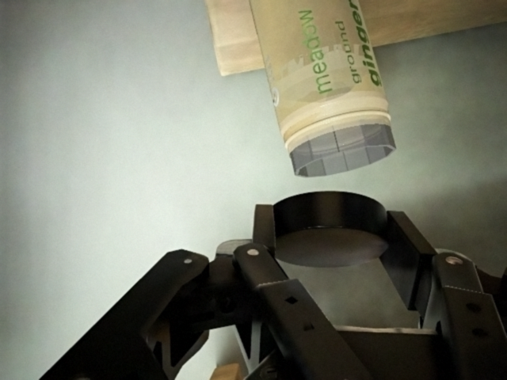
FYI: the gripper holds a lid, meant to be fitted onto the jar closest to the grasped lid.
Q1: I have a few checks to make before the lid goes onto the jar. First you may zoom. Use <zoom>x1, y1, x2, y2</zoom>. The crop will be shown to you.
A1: <zoom>120, 30, 430, 340</zoom>
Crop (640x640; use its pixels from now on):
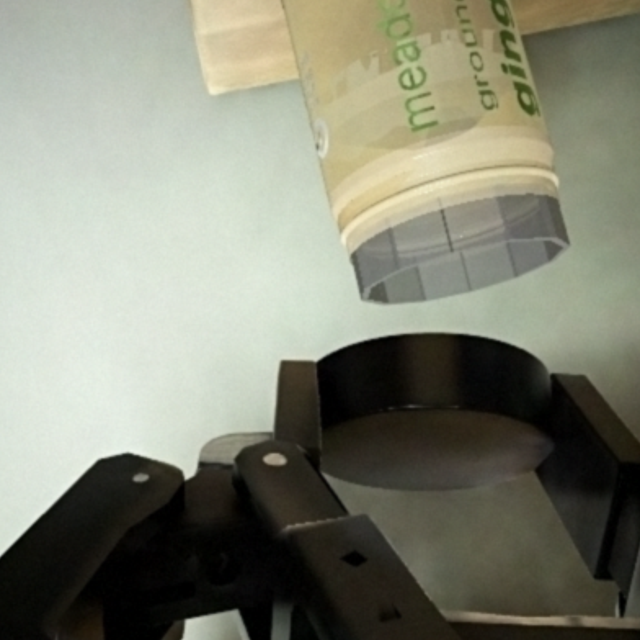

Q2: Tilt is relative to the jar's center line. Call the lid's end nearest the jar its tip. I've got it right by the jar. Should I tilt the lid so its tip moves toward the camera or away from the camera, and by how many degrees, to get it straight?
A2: Tip toward the camera, 19°

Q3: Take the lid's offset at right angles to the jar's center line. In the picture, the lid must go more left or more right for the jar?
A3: More right

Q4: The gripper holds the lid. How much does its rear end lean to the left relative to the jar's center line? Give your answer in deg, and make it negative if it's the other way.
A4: 9
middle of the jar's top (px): (462, 274)
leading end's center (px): (423, 387)
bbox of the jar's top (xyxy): [361, 237, 569, 304]
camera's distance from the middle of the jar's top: 18.0 cm
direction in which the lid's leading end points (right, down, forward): [0.04, -0.89, 0.46]
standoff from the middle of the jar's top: 21 mm
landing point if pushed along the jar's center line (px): (399, 288)
